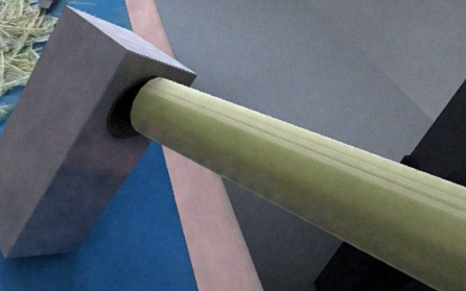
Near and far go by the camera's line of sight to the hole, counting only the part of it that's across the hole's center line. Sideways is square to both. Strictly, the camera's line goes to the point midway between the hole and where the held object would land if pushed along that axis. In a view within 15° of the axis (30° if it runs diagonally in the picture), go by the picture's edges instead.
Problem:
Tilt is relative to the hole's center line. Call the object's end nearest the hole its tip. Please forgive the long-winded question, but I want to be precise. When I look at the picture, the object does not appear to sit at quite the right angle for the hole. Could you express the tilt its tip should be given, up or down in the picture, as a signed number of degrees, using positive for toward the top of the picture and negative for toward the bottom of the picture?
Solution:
+13.6°
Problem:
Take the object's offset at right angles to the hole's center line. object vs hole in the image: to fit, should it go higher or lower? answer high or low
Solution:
low
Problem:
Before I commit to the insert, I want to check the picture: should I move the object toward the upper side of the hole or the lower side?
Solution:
Move it toward the lower side in the picture.
